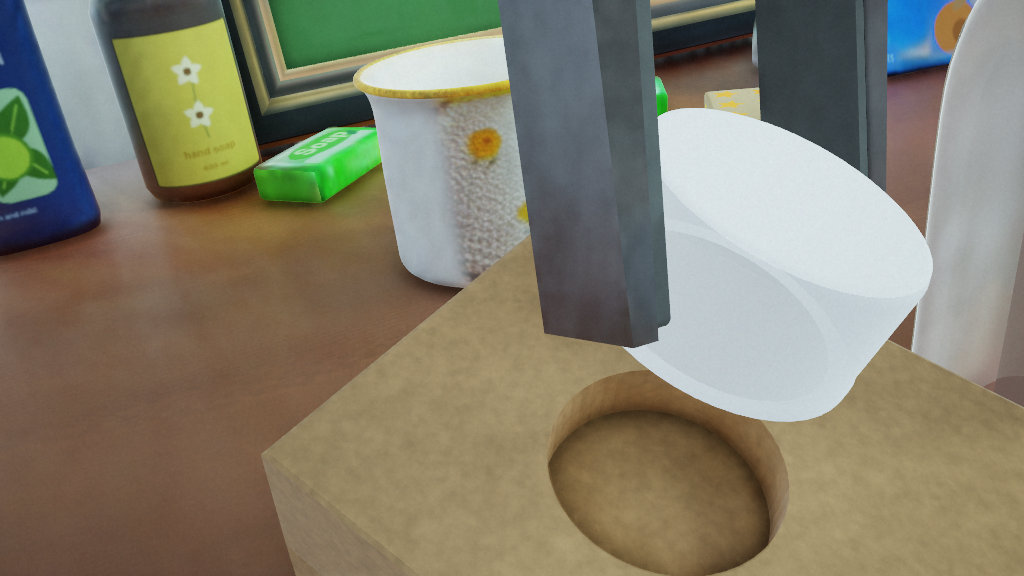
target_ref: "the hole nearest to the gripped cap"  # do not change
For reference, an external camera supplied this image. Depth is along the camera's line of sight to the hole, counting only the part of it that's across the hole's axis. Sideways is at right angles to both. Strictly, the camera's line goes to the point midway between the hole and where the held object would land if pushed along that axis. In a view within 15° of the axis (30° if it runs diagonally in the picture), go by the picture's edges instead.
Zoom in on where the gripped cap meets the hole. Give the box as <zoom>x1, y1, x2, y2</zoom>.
<zoom>480, 56, 1000, 576</zoom>
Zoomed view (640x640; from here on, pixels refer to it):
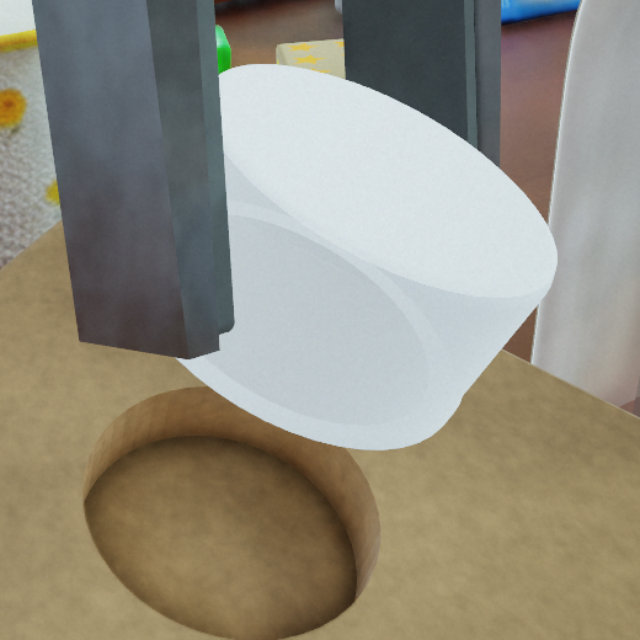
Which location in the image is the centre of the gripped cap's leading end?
[289, 309]
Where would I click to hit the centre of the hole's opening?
[230, 500]
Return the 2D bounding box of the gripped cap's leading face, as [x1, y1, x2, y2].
[122, 197, 455, 449]
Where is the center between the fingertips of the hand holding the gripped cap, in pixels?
[306, 290]
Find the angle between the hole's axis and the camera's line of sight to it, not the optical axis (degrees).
36
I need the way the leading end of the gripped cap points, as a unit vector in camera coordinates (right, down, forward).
[-0.31, 0.74, 0.60]
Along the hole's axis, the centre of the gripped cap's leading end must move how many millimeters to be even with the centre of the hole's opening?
38.1 mm
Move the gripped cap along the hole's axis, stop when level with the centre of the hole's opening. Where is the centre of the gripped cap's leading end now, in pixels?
[229, 501]
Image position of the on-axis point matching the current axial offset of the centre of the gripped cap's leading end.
[290, 308]
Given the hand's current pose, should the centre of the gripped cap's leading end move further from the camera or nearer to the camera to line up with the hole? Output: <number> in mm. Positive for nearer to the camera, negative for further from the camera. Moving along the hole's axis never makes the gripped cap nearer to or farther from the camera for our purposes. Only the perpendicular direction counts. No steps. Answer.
-0.1
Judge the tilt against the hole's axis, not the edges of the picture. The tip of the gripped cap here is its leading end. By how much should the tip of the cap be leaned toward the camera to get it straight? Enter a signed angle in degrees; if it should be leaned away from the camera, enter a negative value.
-11°
